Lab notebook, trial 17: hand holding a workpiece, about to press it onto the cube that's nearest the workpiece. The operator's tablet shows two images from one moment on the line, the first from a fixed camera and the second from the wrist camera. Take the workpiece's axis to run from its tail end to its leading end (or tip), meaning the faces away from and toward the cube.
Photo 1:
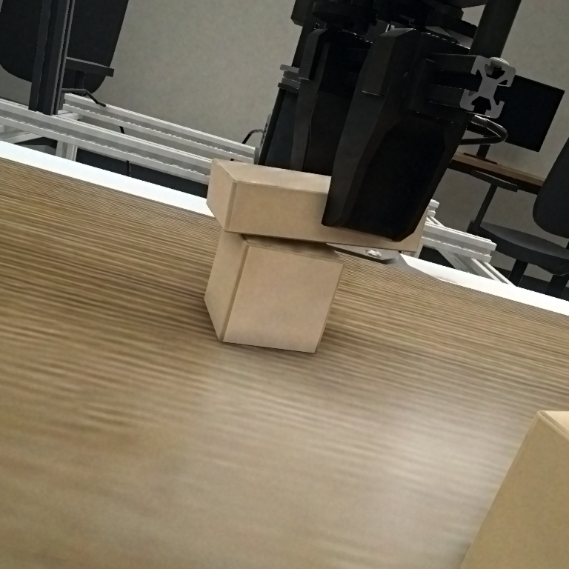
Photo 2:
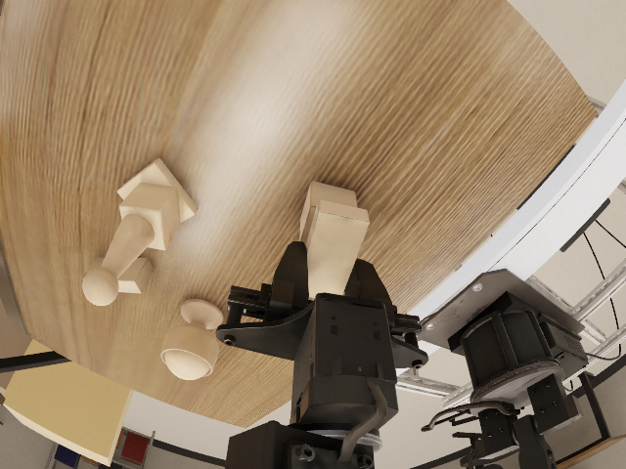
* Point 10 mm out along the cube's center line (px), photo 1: (293, 203)
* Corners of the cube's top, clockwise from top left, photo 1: (224, 211), (314, 230), (348, 262), (245, 242)
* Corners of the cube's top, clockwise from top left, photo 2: (310, 205), (360, 216), (344, 255), (298, 246)
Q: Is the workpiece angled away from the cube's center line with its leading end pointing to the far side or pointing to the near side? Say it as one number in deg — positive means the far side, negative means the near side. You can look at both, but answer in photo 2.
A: 5
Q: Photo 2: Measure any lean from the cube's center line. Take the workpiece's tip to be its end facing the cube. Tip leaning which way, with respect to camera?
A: Away from the camera.
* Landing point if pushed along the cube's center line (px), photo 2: (329, 244)
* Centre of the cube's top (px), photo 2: (328, 231)
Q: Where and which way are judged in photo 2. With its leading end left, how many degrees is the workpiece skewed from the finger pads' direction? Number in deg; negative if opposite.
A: 0
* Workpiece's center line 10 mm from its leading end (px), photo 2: (330, 257)
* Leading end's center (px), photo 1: (311, 228)
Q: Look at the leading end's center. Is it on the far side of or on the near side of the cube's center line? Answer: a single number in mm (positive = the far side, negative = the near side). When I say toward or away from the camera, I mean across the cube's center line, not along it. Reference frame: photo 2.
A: 10
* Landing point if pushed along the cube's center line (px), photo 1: (308, 238)
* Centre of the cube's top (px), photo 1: (283, 235)
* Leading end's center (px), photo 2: (329, 247)
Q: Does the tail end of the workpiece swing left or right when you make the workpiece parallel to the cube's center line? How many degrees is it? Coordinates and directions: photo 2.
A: 1 degree left
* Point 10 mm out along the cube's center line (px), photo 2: (328, 242)
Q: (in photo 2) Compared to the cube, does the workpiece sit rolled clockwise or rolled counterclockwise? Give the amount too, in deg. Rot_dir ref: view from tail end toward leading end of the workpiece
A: 1 degree counterclockwise
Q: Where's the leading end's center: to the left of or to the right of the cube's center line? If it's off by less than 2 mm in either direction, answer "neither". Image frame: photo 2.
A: neither
